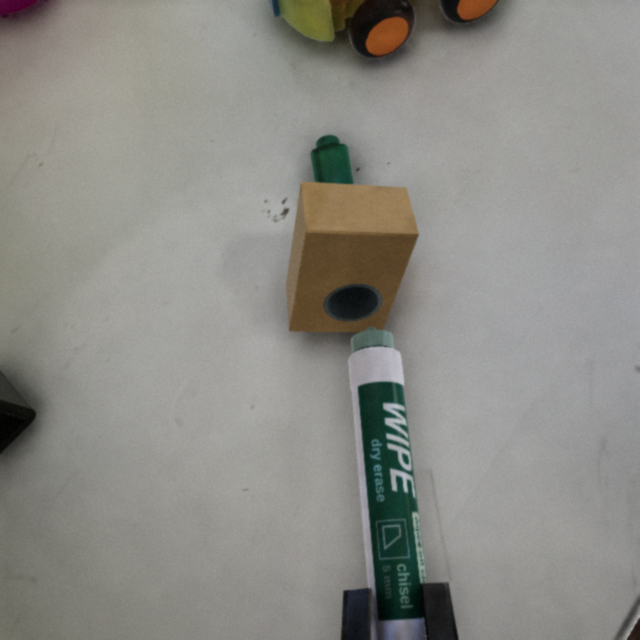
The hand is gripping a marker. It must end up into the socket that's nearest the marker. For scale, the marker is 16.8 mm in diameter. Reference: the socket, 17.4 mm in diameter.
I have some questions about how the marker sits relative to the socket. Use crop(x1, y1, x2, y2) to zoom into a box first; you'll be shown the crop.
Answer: crop(240, 260, 520, 540)
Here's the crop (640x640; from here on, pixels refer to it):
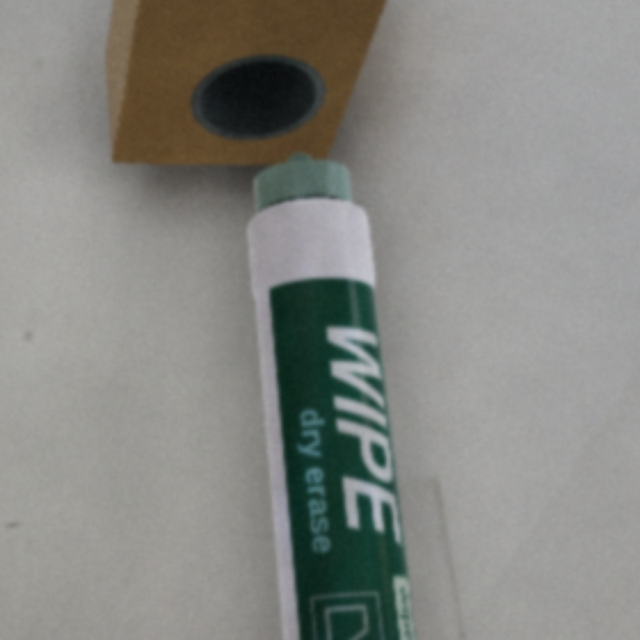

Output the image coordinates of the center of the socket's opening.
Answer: [258, 99]

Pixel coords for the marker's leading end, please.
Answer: [298, 153]

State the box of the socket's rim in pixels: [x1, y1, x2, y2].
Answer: [199, 61, 316, 135]

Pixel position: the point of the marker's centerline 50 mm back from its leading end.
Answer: [335, 511]

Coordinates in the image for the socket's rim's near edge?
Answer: [251, 62]

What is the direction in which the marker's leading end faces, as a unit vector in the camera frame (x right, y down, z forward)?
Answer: [-0.06, -0.91, 0.42]

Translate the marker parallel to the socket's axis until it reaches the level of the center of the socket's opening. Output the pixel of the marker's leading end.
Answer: [288, 95]

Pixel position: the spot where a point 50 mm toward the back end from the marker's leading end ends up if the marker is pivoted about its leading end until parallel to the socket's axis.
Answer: [357, 486]

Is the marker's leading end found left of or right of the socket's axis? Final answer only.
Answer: right

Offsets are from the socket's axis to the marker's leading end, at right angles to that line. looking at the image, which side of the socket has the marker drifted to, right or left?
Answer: right

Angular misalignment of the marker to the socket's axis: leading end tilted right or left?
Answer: right

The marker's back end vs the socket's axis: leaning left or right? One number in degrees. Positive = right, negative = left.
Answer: -4

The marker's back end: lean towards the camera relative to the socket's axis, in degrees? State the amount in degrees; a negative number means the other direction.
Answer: -12

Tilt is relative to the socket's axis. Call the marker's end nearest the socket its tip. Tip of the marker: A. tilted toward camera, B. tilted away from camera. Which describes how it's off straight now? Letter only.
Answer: A
